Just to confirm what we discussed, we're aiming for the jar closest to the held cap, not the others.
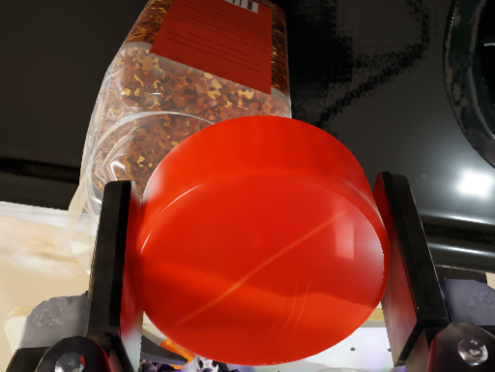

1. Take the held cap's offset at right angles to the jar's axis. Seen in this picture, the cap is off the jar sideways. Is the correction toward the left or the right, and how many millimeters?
Toward the left, 22.7 mm
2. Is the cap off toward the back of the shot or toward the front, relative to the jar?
Toward the front
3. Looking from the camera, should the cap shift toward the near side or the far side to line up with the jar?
Far side
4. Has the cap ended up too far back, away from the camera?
No
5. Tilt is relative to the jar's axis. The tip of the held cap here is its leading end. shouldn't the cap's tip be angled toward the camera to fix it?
yes
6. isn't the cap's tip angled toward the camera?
no
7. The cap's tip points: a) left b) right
a
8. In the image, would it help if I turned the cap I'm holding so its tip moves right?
Yes
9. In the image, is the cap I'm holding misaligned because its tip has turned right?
No
